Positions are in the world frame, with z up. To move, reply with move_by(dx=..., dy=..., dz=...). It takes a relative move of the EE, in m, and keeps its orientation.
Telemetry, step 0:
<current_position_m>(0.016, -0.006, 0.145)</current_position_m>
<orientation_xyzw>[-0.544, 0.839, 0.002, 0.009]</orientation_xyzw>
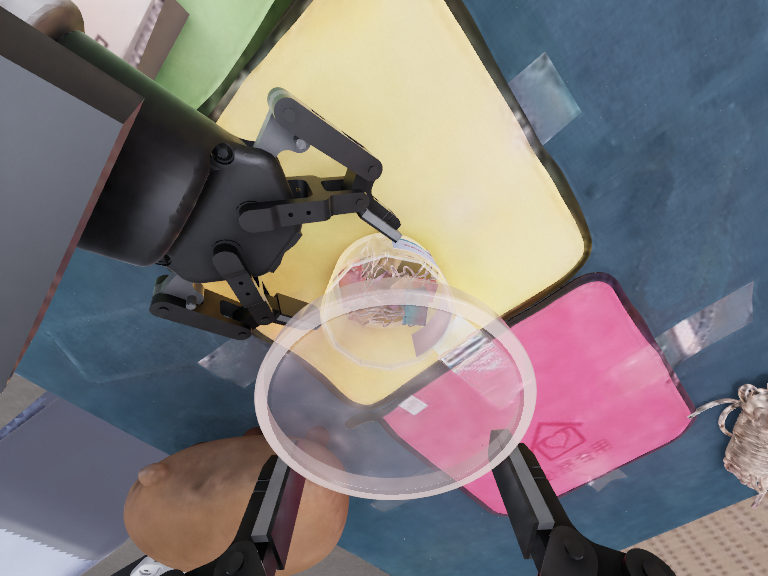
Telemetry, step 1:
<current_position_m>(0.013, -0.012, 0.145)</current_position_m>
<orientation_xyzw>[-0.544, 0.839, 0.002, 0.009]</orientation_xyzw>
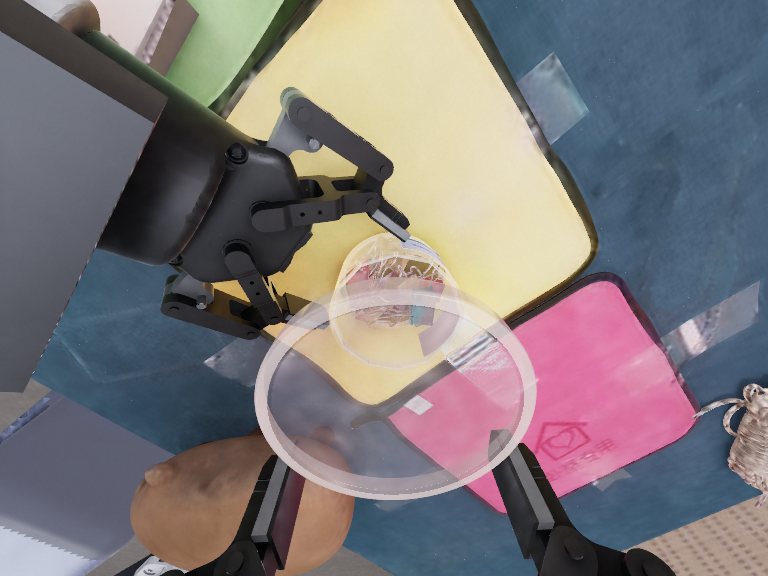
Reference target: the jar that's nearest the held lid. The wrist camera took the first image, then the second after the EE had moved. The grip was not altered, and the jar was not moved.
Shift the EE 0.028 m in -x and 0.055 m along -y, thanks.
move_by(dx=-0.028, dy=-0.055, dz=0.000)

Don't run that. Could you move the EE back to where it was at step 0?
move_by(dx=0.003, dy=0.006, dz=0.000)
